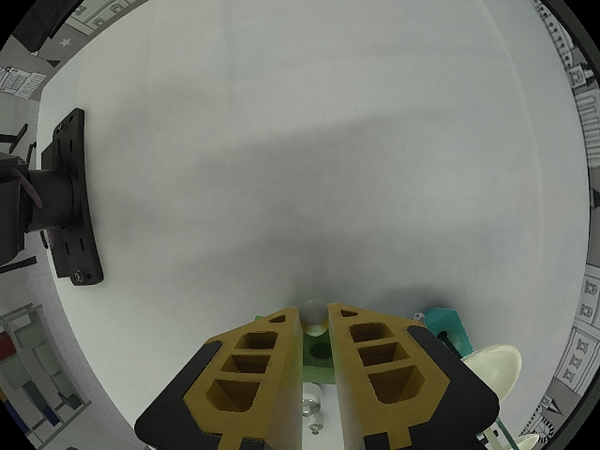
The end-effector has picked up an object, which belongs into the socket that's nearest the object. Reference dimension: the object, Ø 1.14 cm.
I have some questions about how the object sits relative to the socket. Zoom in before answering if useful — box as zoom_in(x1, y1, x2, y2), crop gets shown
zoom_in(280, 290, 380, 390)
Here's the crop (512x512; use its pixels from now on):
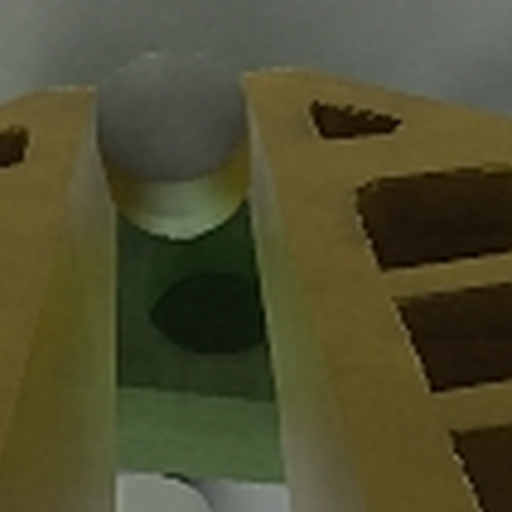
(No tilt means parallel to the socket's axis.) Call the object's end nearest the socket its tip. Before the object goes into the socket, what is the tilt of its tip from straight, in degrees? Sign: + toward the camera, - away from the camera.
-2°
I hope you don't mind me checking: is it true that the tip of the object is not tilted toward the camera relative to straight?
Yes
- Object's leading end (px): (184, 216)
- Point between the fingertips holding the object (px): (175, 130)
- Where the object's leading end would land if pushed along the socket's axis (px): (185, 258)
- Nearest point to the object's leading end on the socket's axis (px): (219, 247)
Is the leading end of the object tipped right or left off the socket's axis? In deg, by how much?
Right, 3 degrees
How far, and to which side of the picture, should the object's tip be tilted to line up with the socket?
3° to the left
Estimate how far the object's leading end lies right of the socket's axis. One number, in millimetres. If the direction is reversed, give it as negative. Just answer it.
-3
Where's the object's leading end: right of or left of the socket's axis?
Left
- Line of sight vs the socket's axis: 23 degrees
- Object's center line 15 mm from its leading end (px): (174, 137)
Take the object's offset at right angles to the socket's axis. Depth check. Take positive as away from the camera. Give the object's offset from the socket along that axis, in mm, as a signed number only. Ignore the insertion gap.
+3
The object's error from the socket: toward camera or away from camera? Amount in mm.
Away from camera, 3 mm.
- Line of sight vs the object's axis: 24 degrees
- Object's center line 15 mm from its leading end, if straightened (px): (183, 130)
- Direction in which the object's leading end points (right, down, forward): [0.11, 0.76, 0.64]
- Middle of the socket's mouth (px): (217, 288)
